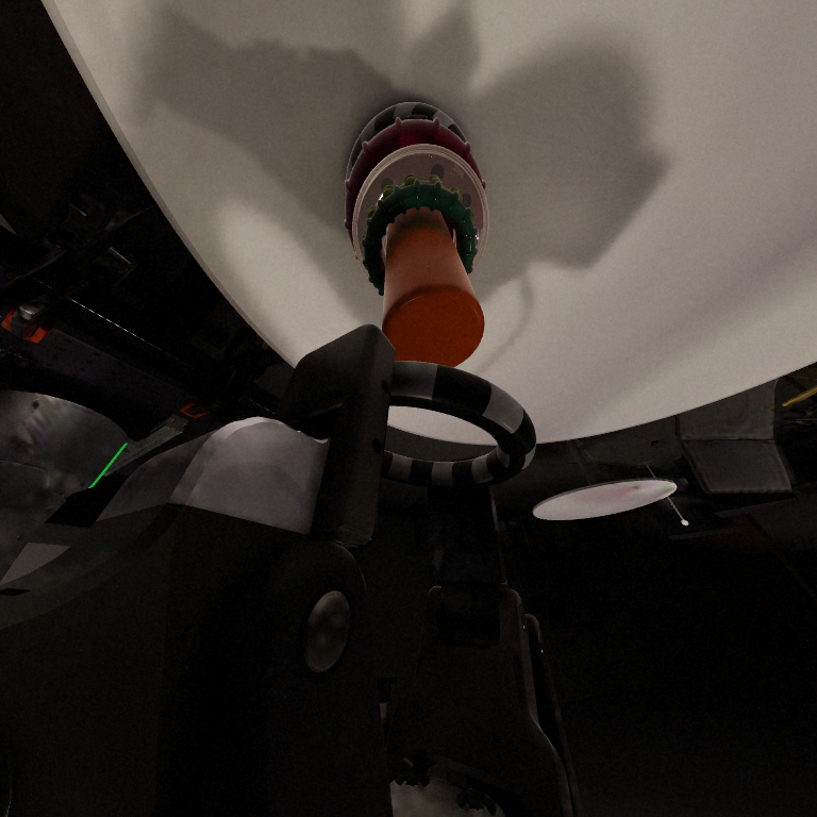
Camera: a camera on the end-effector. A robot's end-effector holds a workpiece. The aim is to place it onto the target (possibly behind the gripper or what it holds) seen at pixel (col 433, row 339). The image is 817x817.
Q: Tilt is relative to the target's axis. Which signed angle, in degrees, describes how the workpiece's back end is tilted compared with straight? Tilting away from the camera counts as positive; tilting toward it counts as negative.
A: +2°

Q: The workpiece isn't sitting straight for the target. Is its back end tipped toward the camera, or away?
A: Away

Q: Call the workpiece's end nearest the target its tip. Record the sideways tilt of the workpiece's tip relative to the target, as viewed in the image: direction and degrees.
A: Right, 13°

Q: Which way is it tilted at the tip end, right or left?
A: right

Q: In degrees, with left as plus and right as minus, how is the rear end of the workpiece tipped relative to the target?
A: +13°

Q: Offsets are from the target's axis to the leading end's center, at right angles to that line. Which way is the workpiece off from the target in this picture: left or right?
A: left

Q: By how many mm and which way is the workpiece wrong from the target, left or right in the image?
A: 7.7 mm left

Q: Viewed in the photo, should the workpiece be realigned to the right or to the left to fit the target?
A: Right
